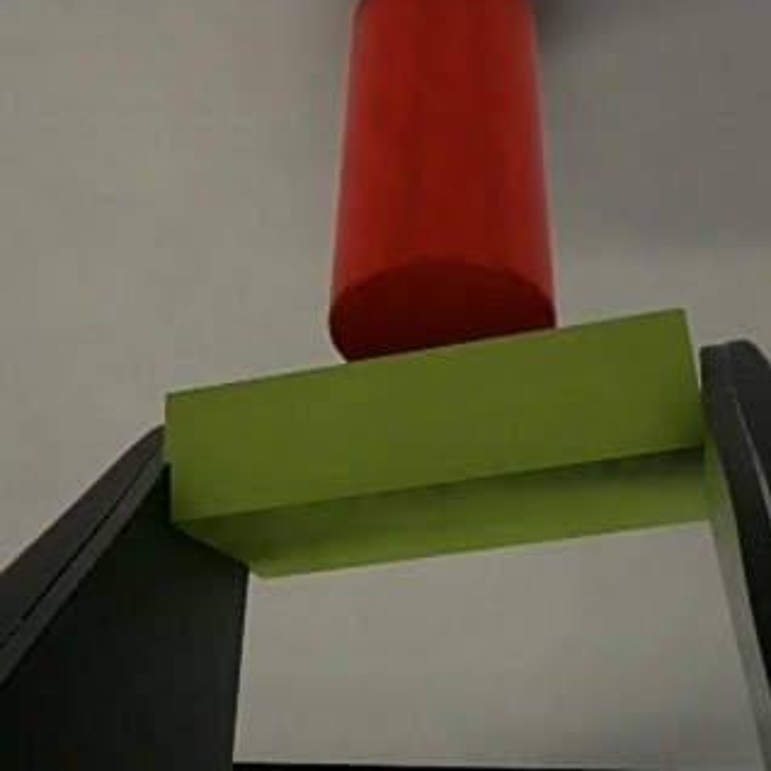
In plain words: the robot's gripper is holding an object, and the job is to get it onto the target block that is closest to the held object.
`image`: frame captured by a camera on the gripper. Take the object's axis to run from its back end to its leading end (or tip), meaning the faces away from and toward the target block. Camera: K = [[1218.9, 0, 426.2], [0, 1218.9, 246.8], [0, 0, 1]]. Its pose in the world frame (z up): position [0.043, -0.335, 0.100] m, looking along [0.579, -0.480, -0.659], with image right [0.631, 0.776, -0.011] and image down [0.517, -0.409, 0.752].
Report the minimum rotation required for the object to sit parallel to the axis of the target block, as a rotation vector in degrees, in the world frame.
[-5, -13, 0]

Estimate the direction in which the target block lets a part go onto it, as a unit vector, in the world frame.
[0.00, 0.00, -1.00]

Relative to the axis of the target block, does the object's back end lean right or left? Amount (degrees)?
Right, 4°

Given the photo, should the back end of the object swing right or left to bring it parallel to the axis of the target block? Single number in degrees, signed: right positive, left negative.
-4

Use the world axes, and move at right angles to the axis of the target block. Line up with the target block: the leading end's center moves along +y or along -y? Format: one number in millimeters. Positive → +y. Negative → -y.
-0.4

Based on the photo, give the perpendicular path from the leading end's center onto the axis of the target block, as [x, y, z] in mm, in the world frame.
[-0.1, -0.4, 0.0]

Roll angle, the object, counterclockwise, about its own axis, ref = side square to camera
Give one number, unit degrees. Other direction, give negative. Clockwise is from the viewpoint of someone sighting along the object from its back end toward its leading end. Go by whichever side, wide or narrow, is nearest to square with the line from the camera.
12

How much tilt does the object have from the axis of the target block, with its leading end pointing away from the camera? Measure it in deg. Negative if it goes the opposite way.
-13

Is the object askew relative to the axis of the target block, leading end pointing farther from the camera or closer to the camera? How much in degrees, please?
Closer, 13°
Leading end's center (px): (445, 395)
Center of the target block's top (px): (442, 332)
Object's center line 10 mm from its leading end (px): (453, 491)
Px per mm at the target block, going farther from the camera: 5.7
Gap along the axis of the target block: 8.3 mm
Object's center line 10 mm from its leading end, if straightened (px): (445, 481)
